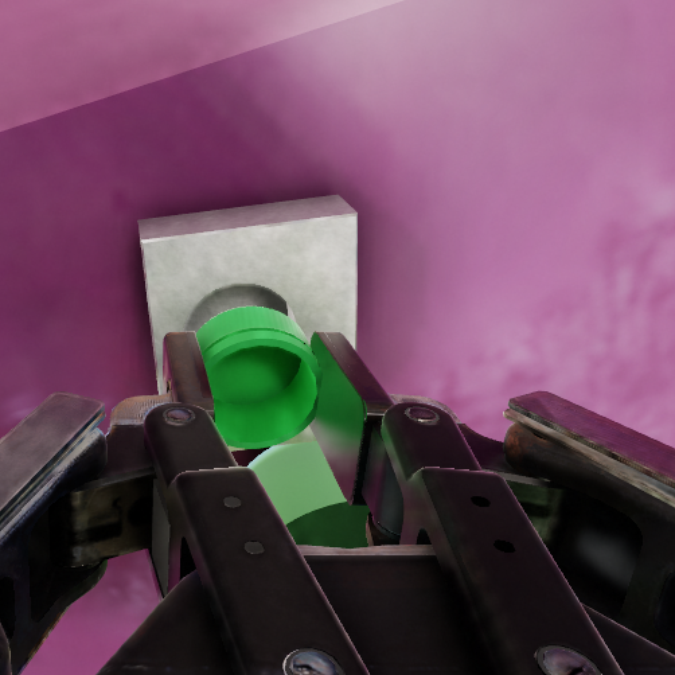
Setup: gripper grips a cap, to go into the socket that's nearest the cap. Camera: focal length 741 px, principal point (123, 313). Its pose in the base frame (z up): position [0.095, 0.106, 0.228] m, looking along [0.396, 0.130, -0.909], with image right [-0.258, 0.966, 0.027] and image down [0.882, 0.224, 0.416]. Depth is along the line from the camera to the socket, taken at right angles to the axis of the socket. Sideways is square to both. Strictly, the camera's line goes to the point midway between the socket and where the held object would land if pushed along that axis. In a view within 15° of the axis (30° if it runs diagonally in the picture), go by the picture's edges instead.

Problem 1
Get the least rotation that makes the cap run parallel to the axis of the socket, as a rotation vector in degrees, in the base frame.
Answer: [1, -5, 0]
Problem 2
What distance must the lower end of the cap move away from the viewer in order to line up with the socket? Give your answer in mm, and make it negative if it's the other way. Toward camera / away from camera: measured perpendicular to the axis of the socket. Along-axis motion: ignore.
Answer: 4.2
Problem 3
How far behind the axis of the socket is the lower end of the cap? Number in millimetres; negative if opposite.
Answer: -4.2
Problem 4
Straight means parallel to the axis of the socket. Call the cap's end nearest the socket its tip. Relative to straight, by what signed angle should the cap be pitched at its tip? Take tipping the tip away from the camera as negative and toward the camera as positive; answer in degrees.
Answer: -4°
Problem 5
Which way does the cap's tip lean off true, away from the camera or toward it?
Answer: Toward
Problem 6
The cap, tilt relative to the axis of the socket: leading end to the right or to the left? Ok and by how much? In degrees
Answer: right, 2°
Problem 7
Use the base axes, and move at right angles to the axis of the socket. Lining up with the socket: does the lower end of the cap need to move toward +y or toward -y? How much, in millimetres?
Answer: +y, 2.8 mm
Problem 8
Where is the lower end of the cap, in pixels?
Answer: (245, 355)
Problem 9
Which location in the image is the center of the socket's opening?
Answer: (239, 336)
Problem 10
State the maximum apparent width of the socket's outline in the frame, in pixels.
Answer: 115 px
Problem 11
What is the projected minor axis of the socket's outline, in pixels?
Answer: 101 px
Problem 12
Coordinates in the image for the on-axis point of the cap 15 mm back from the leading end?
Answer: (256, 392)
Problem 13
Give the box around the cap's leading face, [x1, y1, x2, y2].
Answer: [185, 303, 305, 404]
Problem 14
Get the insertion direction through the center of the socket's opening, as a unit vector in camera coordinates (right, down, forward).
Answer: [-0.03, -0.42, 0.91]
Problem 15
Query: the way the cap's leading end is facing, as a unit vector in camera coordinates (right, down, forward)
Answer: [-0.01, -0.49, 0.87]
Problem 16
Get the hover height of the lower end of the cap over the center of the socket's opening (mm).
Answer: 18.2 mm
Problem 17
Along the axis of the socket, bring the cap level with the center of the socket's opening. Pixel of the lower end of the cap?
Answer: (233, 323)
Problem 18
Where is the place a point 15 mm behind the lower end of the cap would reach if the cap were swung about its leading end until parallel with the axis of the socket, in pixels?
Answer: (257, 387)
